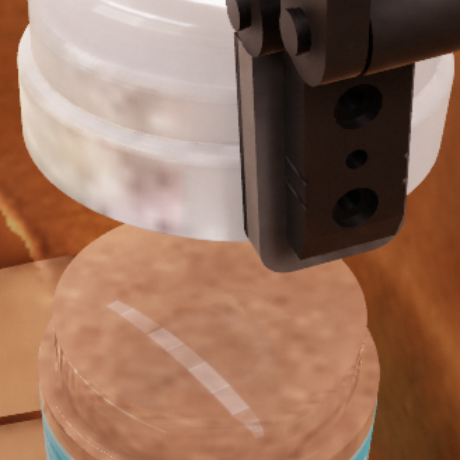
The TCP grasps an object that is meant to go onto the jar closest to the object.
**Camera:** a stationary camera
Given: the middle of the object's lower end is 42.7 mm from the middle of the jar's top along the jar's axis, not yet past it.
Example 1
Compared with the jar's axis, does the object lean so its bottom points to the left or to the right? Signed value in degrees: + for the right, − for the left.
-1
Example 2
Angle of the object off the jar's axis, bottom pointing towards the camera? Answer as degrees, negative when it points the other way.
1
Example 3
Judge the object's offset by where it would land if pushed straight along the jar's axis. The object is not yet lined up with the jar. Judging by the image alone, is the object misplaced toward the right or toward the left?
Toward the right
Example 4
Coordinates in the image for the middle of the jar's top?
(207, 302)
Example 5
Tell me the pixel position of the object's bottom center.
(227, 117)
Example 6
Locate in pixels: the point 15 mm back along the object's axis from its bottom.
(231, 39)
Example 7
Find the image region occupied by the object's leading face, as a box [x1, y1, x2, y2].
[23, 22, 440, 243]
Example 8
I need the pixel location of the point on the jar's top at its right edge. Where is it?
(367, 308)
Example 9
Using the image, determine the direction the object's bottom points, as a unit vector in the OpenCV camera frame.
[0.04, 0.78, 0.62]
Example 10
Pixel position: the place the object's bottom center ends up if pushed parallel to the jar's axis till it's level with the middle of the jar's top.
(220, 302)
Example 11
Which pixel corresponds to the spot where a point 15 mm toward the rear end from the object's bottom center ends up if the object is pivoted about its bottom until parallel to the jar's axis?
(229, 39)
